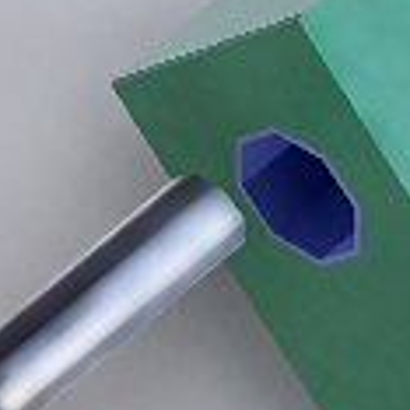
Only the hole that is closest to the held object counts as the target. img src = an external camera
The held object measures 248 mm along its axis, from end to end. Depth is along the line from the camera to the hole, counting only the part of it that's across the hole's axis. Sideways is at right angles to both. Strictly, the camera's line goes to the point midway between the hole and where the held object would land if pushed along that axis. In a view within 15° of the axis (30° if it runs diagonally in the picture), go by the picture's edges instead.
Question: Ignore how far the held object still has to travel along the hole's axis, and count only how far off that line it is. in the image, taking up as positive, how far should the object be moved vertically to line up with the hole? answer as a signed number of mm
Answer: -4 mm
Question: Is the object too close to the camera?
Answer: No.
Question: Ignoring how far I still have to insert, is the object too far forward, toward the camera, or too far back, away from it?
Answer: It's too far back.
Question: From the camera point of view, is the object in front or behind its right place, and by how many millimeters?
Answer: Behind, 1 mm
